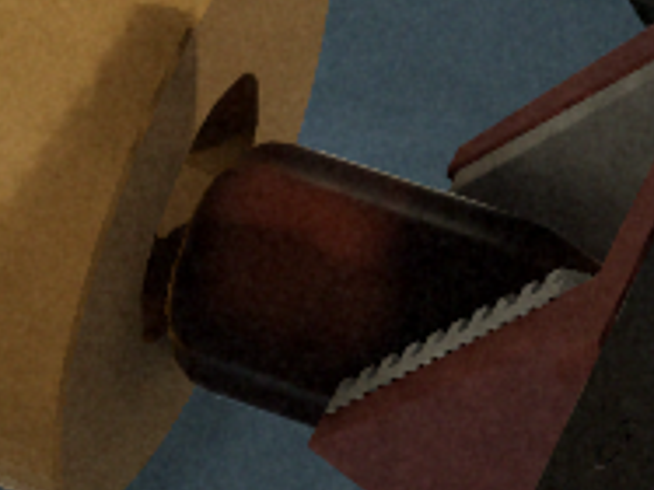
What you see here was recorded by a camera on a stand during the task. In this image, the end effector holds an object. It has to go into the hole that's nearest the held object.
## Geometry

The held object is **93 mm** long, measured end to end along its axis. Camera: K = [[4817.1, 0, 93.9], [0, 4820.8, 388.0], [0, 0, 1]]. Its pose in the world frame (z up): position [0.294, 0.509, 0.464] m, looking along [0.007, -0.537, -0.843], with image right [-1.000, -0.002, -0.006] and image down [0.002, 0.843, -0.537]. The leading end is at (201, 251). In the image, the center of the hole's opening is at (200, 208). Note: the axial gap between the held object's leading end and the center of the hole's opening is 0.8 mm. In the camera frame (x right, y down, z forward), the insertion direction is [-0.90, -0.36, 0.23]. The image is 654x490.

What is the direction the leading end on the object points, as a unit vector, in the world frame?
[0.90, -0.42, -0.08]

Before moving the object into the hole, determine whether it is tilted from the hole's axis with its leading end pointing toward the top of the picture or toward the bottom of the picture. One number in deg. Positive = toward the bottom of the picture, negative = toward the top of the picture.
+2

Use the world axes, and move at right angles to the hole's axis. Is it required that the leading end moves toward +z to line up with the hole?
yes

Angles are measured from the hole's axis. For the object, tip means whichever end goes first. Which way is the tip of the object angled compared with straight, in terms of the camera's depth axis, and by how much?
Away from the camera, 4°

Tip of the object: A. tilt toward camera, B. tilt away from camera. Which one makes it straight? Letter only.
A

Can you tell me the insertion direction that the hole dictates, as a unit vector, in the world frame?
[0.91, -0.42, 0.00]

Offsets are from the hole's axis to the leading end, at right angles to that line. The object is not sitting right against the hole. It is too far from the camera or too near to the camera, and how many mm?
Too far from the camera, by 4 mm.

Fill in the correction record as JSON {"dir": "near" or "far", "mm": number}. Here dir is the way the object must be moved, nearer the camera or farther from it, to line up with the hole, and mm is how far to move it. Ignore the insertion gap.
{"dir": "near", "mm": 4}

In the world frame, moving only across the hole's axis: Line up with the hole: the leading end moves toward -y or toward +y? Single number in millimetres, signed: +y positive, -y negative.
-1

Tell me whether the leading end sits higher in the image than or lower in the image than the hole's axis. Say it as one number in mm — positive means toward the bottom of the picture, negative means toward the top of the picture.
+4

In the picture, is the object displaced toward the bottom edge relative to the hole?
Yes

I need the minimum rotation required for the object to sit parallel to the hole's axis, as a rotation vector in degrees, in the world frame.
[-2, -4, 0]

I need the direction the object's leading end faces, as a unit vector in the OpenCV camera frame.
[-0.90, -0.31, 0.30]

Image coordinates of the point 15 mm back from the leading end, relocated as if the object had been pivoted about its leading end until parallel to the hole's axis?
(339, 304)

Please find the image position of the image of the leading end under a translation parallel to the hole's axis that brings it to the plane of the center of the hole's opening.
(194, 248)
